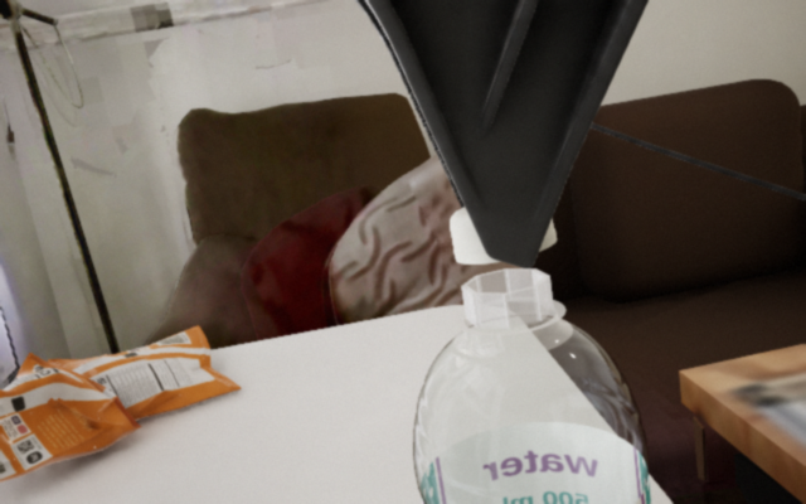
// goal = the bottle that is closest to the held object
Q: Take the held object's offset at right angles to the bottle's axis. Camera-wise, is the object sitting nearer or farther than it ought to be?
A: farther

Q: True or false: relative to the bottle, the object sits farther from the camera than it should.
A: True

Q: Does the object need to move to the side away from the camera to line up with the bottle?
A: No

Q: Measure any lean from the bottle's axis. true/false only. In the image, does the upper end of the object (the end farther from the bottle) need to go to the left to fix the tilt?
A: false

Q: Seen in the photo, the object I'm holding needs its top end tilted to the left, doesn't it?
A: No

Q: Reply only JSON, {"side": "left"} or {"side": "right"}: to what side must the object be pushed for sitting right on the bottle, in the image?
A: {"side": "left"}

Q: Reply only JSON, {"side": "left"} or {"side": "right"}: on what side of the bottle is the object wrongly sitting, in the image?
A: {"side": "right"}

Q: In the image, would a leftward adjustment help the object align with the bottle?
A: Yes

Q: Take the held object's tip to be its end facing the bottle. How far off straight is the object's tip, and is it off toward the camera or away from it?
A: 2°, toward the camera
